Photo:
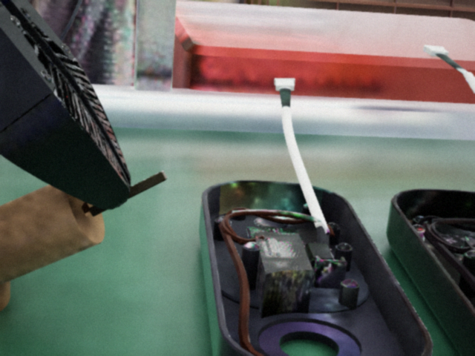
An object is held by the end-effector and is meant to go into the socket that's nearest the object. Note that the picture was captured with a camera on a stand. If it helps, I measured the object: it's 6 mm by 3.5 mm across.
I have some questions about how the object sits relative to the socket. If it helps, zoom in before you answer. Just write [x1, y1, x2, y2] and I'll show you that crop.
[60, 160, 170, 270]
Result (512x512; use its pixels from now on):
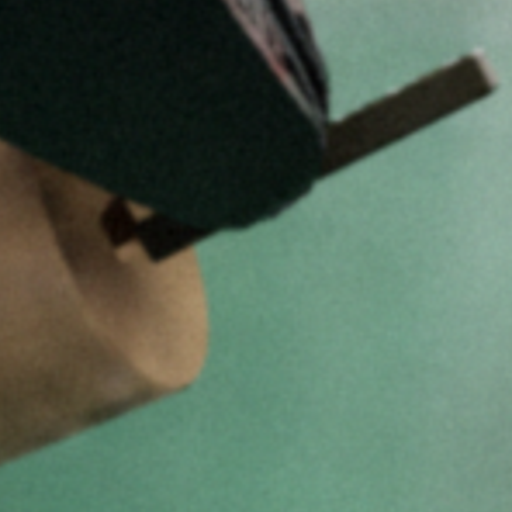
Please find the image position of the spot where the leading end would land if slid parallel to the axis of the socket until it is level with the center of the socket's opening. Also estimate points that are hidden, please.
(114, 255)
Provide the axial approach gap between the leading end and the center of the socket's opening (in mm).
3.1 mm
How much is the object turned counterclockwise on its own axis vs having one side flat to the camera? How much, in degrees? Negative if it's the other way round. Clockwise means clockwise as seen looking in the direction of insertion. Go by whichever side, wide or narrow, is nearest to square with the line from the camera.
2
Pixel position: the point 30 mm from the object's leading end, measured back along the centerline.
(488, 68)
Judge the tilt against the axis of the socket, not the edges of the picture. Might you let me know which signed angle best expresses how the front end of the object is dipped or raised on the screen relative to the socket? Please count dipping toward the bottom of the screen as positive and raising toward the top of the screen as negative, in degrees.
+4°
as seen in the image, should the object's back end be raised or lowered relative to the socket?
it should be lowered.
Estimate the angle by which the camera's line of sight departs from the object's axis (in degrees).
77 degrees
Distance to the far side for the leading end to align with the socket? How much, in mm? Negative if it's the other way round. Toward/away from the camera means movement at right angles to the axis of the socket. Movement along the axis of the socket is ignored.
3.7
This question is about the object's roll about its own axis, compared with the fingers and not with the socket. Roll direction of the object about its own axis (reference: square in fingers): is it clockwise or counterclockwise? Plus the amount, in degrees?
clockwise, 14 degrees
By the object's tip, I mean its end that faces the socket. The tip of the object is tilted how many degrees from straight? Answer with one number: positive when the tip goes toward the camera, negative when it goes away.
+8°
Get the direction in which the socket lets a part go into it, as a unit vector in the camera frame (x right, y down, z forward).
[-0.90, 0.38, 0.20]
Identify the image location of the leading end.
(148, 240)
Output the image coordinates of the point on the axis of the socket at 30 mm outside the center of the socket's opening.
(456, 84)
